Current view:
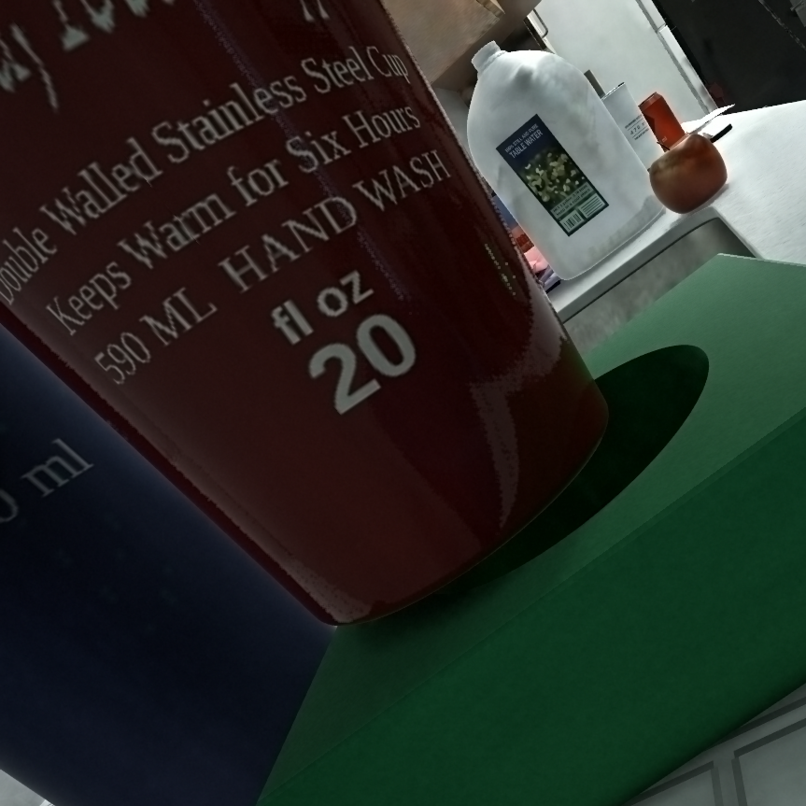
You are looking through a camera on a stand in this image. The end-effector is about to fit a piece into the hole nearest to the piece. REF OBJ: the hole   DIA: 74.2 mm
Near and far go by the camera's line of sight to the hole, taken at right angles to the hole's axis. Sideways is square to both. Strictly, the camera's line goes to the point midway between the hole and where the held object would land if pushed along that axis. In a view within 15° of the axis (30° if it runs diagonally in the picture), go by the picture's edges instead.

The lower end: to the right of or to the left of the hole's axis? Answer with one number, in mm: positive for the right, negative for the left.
-19.8
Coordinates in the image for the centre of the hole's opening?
(556, 457)
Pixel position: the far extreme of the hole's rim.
(522, 432)
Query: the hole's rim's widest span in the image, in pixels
365
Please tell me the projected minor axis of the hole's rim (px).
109
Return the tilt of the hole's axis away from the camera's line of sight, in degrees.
73
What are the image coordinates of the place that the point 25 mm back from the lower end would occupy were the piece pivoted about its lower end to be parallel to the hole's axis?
(382, 409)
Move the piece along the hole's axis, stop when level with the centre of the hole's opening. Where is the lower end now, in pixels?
(483, 519)
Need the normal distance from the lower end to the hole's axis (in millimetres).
19.8
